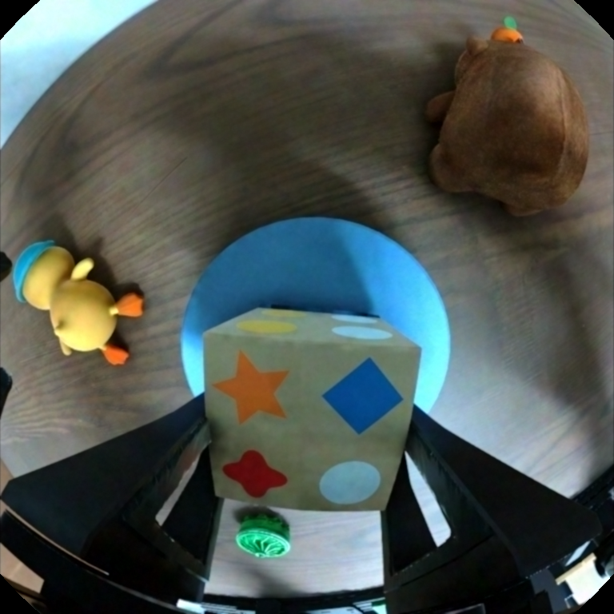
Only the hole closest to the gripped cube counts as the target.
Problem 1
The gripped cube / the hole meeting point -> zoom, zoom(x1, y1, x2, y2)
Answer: zoom(200, 250, 500, 550)
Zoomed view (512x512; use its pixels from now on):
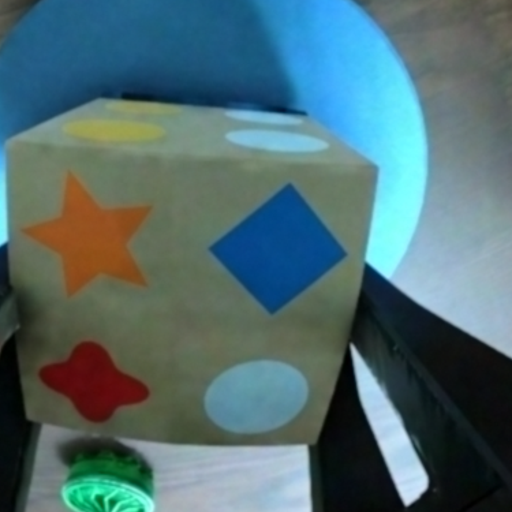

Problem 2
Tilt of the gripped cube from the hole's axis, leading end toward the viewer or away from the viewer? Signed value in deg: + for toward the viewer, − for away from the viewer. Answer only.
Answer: -5.8

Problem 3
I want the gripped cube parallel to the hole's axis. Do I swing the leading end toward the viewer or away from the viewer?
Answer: toward

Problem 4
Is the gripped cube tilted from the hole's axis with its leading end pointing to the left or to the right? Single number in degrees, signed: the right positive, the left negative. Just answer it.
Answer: 0.5

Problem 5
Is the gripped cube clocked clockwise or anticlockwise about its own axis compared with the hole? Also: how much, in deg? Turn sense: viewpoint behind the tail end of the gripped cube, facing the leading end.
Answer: 1.3° anticlockwise

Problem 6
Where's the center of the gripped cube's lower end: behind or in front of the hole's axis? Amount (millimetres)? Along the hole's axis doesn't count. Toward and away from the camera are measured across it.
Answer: 0.6 mm in front

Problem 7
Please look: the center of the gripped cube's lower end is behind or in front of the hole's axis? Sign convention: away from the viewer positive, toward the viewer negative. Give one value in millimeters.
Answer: -0.6
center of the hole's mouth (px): (194, 198)
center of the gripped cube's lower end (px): (193, 208)
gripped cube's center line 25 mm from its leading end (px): (189, 253)
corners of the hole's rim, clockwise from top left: (100, 87), (311, 110), (276, 290), (92, 270)
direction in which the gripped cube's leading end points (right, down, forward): [0.05, -0.11, 0.99]
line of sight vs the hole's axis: 24.4°
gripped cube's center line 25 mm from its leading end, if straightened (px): (189, 265)
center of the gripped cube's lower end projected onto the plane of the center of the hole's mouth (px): (194, 196)
